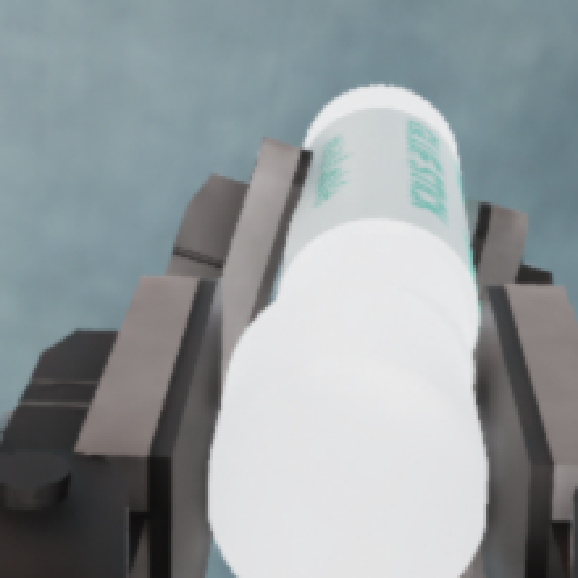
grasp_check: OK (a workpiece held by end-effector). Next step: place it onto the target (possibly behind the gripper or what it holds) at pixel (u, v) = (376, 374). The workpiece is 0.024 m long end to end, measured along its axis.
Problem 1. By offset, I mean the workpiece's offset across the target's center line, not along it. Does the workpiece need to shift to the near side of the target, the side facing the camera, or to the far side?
far

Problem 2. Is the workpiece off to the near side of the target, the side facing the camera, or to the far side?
near

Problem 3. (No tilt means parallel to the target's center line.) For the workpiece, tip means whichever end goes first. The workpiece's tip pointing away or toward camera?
away

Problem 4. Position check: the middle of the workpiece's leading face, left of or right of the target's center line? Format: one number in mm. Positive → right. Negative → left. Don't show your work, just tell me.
-3

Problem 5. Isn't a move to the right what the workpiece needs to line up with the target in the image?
Yes

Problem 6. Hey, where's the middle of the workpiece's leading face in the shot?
(348, 397)

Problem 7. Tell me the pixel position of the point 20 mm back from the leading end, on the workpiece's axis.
(348, 478)

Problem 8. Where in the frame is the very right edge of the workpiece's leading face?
(472, 400)

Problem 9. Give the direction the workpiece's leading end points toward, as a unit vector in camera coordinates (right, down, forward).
[0.01, -0.13, 0.99]

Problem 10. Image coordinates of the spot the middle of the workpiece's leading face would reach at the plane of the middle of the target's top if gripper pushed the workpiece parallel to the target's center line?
(351, 339)

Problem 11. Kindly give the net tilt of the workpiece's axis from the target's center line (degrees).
4°
